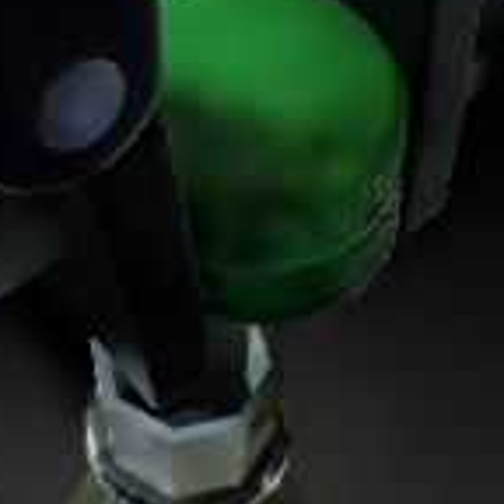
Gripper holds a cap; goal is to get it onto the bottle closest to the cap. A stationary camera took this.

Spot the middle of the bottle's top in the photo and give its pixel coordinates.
[186, 352]
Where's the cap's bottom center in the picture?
[256, 207]
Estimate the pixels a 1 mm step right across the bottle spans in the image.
9.5
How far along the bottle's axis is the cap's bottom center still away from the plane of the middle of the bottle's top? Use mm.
17.0 mm
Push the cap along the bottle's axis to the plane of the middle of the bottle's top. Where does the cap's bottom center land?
[250, 314]
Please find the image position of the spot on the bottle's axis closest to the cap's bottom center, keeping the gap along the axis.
[182, 250]
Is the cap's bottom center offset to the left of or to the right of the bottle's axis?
Right
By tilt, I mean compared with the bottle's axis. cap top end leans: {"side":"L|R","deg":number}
{"side":"L","deg":4}
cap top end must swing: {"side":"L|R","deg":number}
{"side":"R","deg":4}
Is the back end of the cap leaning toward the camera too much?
Yes
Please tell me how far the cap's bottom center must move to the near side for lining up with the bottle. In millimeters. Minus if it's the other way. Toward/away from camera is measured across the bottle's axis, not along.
+5.1
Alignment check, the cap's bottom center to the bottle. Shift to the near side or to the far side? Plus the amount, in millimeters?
5.1 mm to the near side
